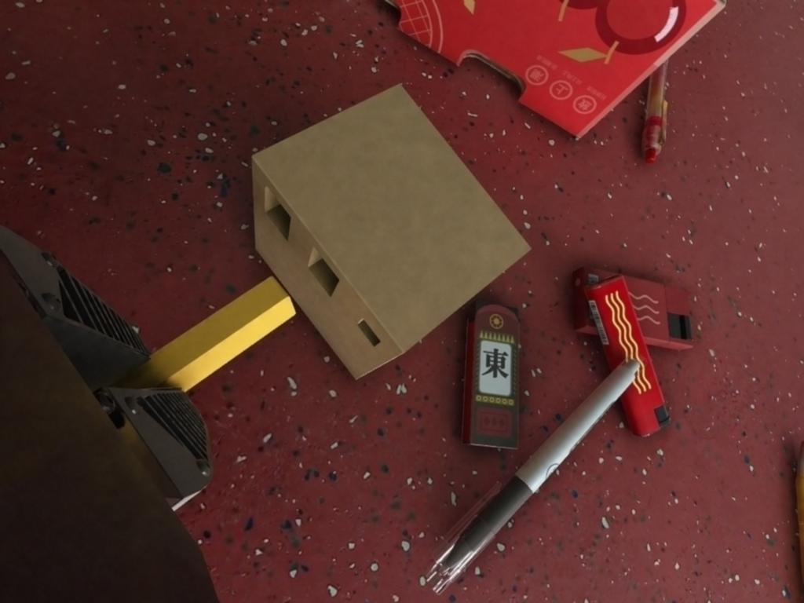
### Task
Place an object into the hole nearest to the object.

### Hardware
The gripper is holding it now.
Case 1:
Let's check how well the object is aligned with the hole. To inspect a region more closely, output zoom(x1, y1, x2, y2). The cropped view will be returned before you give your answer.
zoom(110, 170, 370, 430)
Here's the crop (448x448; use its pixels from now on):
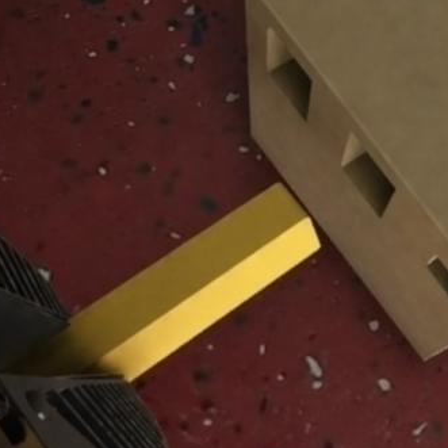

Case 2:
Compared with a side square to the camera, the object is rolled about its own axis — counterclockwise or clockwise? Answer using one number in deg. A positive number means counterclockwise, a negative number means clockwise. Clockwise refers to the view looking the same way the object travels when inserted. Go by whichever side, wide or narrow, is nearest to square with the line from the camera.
25

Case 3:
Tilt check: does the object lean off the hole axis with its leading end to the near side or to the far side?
Near side

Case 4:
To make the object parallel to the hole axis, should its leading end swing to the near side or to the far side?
Far side

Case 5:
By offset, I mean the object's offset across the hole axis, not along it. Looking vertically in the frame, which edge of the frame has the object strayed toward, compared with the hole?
The top edge

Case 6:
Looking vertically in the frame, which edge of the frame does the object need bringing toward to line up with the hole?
The bottom edge

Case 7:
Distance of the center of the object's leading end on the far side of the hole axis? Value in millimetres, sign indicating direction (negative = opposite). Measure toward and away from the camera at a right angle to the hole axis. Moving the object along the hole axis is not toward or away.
-1.6

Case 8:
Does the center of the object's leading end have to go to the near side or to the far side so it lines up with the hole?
Far side

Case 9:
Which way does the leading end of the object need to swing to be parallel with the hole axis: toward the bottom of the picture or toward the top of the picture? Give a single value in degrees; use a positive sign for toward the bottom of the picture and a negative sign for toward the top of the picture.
1

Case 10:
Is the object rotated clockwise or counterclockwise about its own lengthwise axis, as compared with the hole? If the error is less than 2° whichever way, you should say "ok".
Counterclockwise

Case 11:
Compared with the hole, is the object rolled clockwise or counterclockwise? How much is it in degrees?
Counterclockwise, 13°

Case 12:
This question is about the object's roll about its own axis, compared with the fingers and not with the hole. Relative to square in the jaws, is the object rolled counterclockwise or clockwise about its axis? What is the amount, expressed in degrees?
Counterclockwise, 13°
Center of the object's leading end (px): (301, 215)
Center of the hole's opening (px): (366, 177)
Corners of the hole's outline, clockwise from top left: (350, 130), (395, 189), (380, 219), (340, 167)
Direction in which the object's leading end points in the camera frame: [0.76, -0.58, 0.31]
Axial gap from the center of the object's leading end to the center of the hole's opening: 14.4 mm
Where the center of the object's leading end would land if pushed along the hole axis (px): (366, 172)
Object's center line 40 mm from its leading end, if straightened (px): (88, 354)
